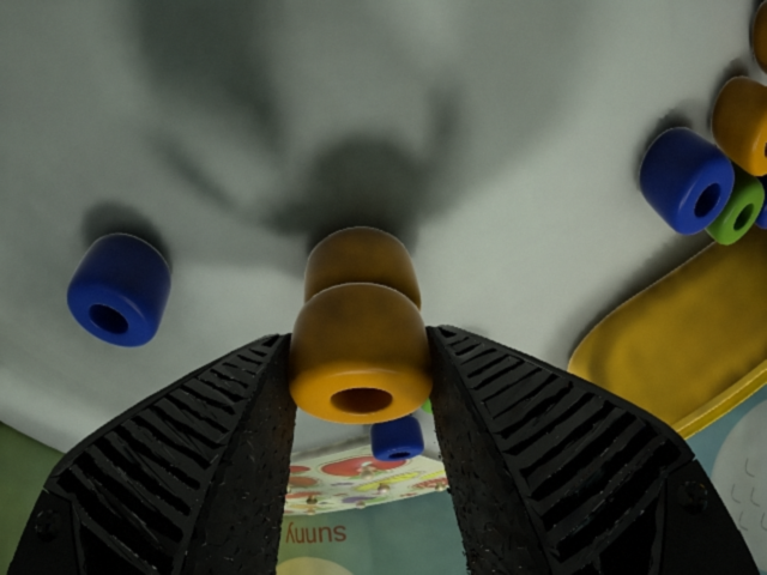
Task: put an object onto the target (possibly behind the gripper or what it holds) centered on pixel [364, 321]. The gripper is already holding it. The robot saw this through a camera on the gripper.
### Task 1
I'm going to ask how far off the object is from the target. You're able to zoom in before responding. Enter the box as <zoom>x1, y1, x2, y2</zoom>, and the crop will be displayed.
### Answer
<zoom>230, 210, 470, 450</zoom>
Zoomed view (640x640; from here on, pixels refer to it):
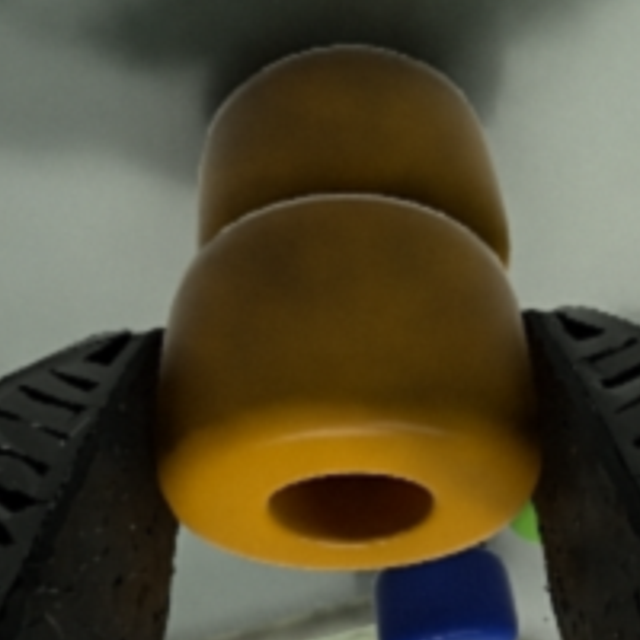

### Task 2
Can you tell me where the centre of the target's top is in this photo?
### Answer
x=359, y=296

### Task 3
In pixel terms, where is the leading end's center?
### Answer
x=343, y=297

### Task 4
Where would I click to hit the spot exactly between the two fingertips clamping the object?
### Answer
x=346, y=353

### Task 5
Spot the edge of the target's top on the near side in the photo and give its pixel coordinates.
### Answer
x=348, y=191

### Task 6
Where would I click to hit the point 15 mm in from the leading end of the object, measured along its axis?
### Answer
x=348, y=460

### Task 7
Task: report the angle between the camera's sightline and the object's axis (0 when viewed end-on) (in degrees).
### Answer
52°

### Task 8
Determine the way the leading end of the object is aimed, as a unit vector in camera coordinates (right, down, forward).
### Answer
[-0.07, -0.73, 0.68]

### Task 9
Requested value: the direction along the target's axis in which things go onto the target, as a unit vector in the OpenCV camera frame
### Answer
[-0.13, -0.73, 0.67]

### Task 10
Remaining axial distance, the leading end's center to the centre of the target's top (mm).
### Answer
2.4 mm

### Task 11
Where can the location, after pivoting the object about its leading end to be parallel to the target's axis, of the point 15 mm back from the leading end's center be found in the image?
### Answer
x=360, y=460

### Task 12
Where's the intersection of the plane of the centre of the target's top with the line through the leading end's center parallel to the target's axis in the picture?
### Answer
x=341, y=274

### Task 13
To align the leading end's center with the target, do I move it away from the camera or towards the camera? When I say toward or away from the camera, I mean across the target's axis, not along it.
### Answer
away

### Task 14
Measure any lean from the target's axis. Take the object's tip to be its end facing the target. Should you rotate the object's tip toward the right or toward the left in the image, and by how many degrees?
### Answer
Toward the left, 3°

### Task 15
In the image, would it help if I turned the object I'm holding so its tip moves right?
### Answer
No
